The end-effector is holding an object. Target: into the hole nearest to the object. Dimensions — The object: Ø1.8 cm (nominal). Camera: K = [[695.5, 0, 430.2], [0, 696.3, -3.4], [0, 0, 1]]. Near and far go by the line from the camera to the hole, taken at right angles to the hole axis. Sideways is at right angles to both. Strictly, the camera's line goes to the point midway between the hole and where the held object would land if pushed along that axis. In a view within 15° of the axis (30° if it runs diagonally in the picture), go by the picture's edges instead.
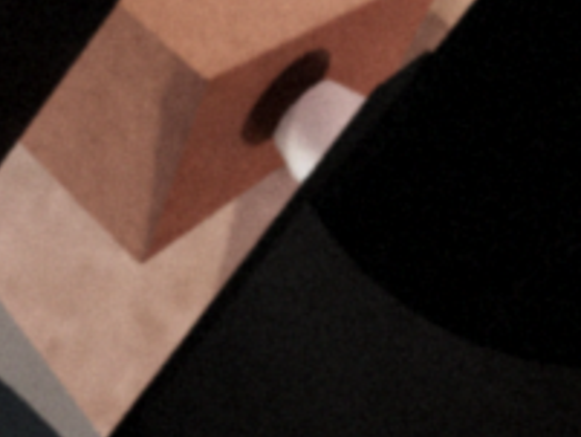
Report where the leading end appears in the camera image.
[304, 111]
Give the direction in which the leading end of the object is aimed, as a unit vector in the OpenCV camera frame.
[-0.75, -0.60, 0.28]
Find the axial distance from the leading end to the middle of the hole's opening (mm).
4.0
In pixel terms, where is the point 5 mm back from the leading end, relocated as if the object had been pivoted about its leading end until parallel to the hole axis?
[325, 129]
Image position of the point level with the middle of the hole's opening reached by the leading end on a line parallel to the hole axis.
[287, 97]
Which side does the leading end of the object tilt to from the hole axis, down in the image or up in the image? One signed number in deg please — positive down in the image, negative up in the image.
-2
